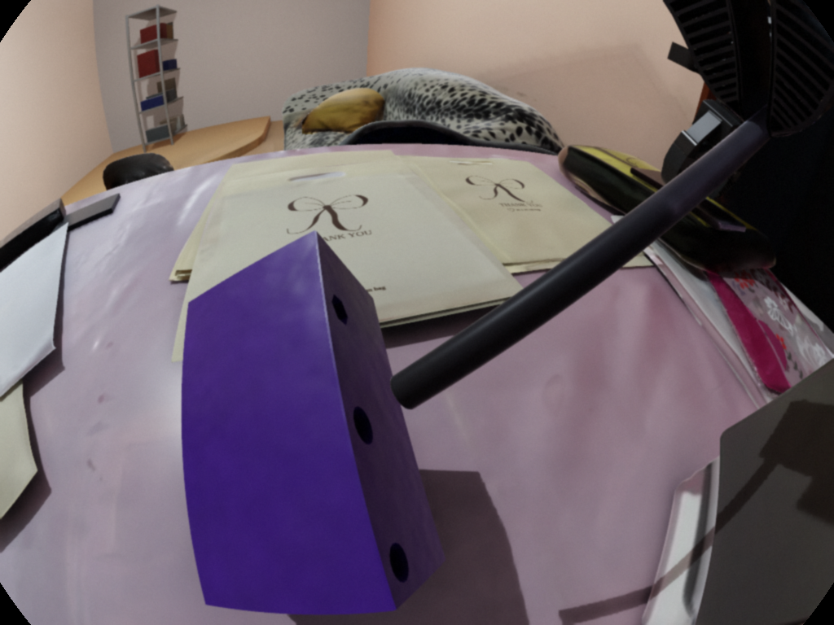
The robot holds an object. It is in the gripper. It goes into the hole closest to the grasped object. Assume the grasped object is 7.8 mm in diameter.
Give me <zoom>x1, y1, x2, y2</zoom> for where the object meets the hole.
<zoom>240, 270, 540, 570</zoom>
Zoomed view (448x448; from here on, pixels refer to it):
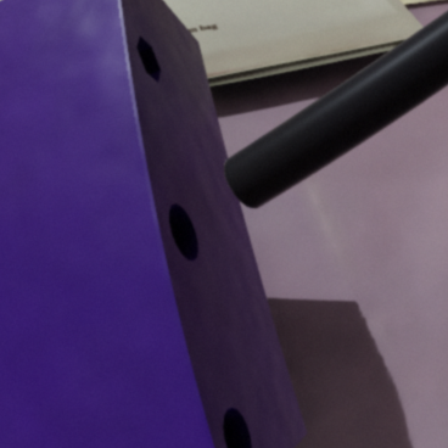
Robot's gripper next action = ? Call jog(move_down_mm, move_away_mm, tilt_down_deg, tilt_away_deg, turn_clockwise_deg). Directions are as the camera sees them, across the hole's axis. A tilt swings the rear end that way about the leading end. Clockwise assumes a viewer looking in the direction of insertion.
jog(3.8, 7.7, 11, 5, 0)
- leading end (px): [237, 186]
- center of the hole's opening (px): [184, 232]
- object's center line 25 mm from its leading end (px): [394, 84]
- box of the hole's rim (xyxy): [169, 203, 198, 261]
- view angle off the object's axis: 70°
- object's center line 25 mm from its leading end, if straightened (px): [411, 119]
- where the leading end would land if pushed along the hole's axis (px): [156, 214]
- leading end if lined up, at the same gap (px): [259, 207]
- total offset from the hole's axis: 9 mm
